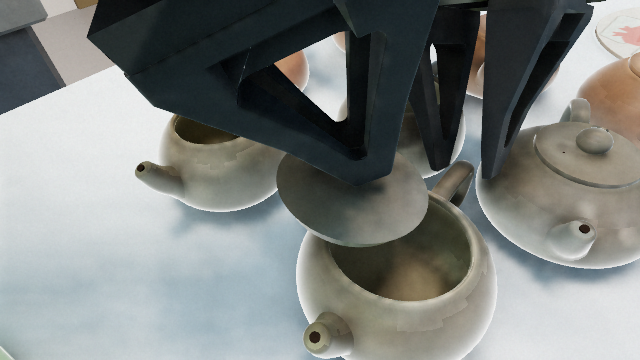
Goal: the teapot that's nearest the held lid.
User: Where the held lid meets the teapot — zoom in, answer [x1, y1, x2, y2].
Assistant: [150, 20, 490, 360]
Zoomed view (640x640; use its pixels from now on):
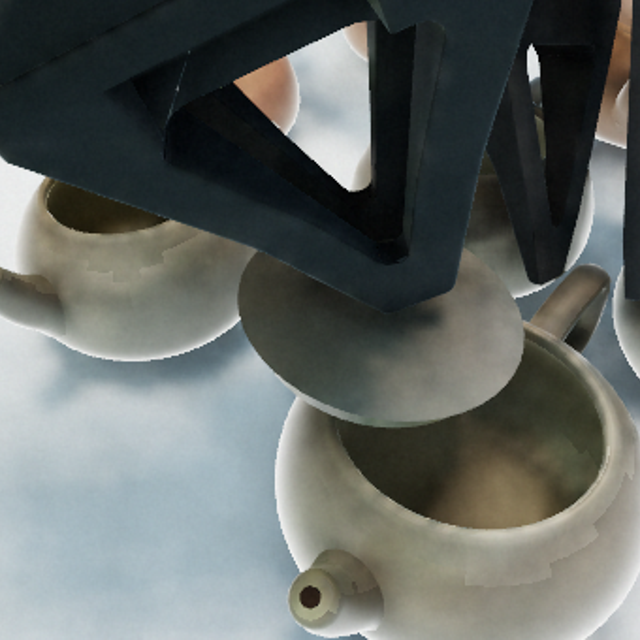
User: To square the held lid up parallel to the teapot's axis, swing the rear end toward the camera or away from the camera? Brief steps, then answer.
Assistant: If it were straight, the held lid would be seen about 43° from end-on
It's seen about 45° from end-on
Its rear end leans 45 - 43 = 2° away from the camera, so its bottom points toward the camera
=> toward
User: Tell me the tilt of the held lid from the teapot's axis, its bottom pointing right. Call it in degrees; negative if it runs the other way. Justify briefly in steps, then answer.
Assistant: Bottom at [374, 331]
10 mm back along its center line: [383, 297]
If it were straight, that would be at [375, 298]
The difference has a component of 8.2 px right
At about 4.97 px/mm, that's 8.2 / 4.97 = 1.6 mm
Its rear end leans asin(1.6 / 10) = 9° that way, so its bottom points left
=> -9
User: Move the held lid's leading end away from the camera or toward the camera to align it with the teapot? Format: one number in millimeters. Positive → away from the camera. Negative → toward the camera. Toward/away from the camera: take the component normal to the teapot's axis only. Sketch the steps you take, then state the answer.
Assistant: Bottom at [374, 331], teapot at [466, 407]
Gap along the axis ≈ 6.9 mm
Pushed straight in, it lands at [374, 353]
Its miss has a component of 45.1 px away from the camera
Scale that way ≈ 3.71 px/mm
Offset = 45.1 / 3.71 = 12.2 mm
=> -12.2
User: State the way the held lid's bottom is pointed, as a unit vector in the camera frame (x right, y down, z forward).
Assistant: [-0.12, 0.72, 0.69]
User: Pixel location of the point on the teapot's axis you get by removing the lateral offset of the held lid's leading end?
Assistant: [470, 386]
